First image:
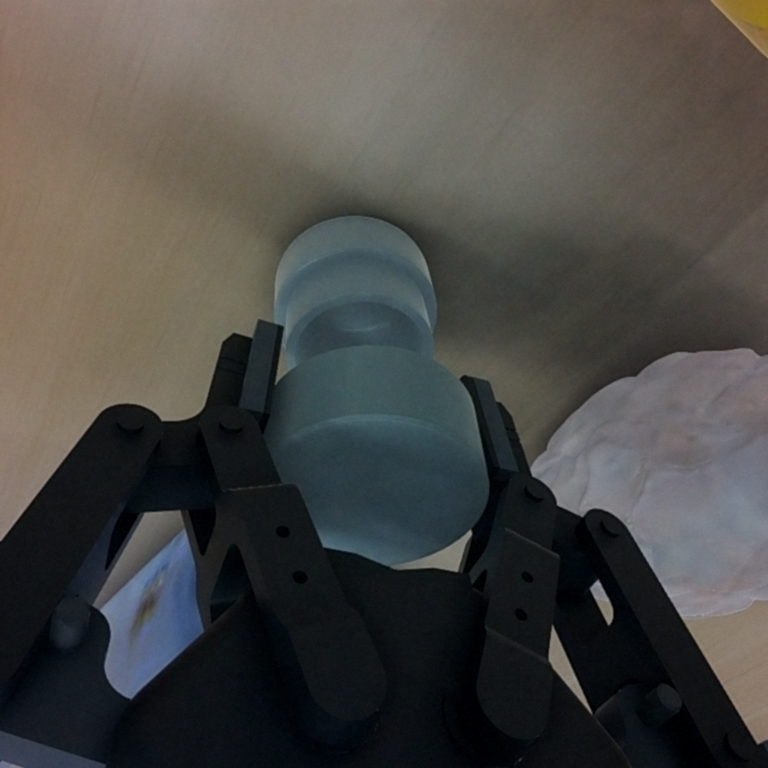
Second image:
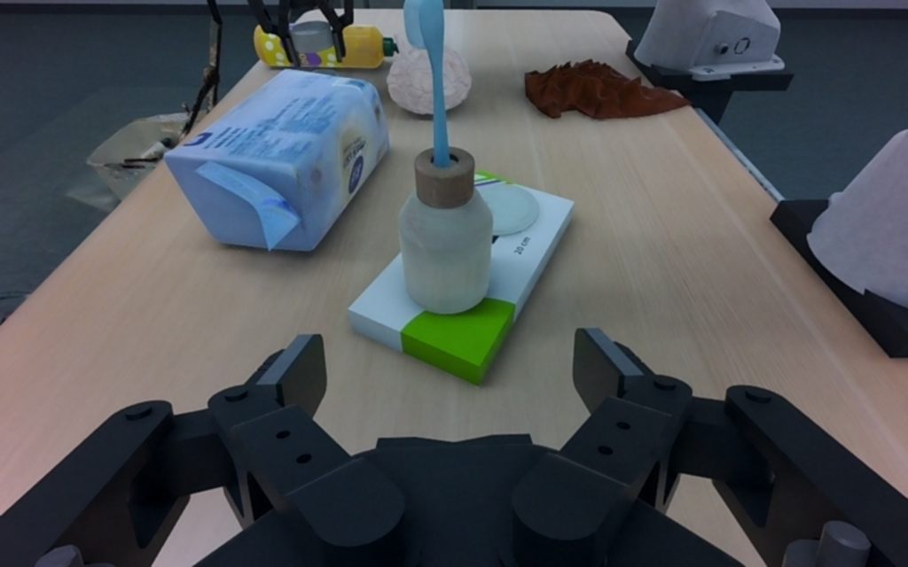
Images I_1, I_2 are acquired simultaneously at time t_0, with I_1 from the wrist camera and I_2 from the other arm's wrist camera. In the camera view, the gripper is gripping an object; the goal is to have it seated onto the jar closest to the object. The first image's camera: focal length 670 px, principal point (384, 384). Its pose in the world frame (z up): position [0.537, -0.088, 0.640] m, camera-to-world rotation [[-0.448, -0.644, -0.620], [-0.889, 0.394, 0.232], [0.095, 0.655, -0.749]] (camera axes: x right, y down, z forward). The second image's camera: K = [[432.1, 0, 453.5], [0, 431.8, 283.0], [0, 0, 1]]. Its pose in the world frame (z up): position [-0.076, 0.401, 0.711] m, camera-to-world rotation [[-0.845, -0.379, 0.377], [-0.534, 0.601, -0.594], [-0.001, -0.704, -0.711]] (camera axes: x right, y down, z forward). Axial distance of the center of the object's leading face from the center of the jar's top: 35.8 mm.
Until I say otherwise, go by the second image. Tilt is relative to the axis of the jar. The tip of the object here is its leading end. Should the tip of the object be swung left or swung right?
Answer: It should be swung left.
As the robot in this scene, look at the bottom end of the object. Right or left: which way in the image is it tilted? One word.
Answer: right
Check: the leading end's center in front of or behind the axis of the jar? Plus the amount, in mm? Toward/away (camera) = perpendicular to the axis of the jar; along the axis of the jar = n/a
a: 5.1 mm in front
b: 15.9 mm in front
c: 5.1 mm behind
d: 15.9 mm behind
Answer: c
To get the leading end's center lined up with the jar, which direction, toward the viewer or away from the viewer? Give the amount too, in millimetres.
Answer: Toward, 5.1 mm
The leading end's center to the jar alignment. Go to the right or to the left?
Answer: Right
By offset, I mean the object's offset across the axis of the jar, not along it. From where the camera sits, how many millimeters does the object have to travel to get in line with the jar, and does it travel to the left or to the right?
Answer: 1.6 mm, to the right
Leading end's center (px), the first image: (368, 428)
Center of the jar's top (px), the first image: (360, 355)
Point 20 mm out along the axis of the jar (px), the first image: (365, 401)
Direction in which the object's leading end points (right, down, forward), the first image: [-0.04, -0.66, 0.75]
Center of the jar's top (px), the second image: (322, 74)
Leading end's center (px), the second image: (314, 45)
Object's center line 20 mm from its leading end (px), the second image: (310, 29)
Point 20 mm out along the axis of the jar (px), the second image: (318, 59)
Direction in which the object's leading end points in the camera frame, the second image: [0.05, 0.68, 0.74]
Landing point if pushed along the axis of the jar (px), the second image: (320, 73)
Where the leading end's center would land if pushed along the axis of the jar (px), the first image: (359, 341)
